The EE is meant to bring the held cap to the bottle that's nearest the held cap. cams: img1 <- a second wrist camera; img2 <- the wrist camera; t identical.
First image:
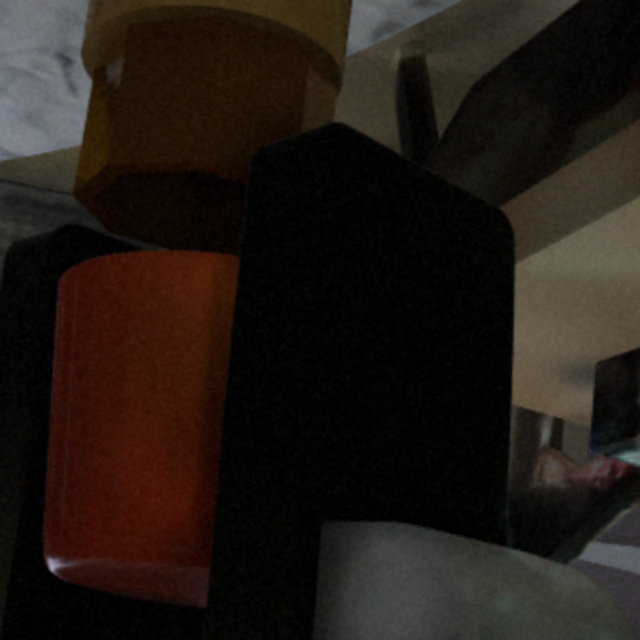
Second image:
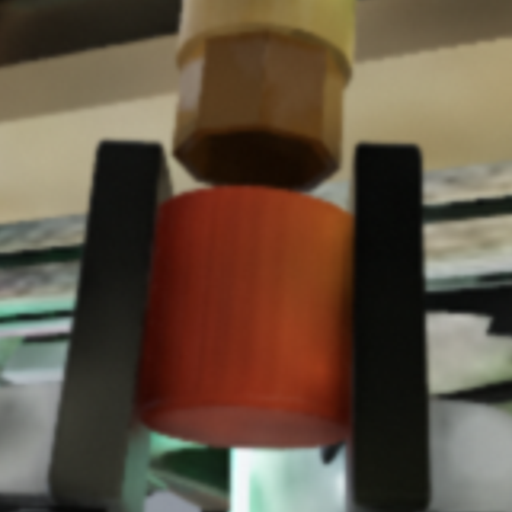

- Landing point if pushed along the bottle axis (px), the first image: [224, 220]
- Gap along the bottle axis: 6.7 mm
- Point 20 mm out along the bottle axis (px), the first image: [160, 468]
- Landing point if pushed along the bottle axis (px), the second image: [263, 170]
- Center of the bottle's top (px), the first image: [197, 212]
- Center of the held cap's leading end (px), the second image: [259, 226]
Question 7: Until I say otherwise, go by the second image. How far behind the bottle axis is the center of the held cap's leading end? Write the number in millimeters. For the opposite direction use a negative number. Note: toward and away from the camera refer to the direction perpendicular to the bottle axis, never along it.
2.1
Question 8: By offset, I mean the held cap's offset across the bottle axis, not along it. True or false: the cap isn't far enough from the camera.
False
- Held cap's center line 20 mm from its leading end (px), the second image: [245, 414]
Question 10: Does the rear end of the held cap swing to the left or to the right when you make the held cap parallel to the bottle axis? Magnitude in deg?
0°
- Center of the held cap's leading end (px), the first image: [213, 302]
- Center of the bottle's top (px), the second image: [256, 162]
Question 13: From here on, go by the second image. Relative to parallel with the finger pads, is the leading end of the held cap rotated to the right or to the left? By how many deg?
Right, 1°
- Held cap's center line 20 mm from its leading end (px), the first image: [182, 568]
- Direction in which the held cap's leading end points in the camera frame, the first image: [0.13, -0.95, 0.29]
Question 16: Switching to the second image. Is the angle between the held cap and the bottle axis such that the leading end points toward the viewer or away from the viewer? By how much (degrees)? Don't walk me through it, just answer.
Toward, 1°
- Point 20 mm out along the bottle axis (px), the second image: [242, 340]
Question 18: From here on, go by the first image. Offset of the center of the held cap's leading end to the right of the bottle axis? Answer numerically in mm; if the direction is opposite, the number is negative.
2.1
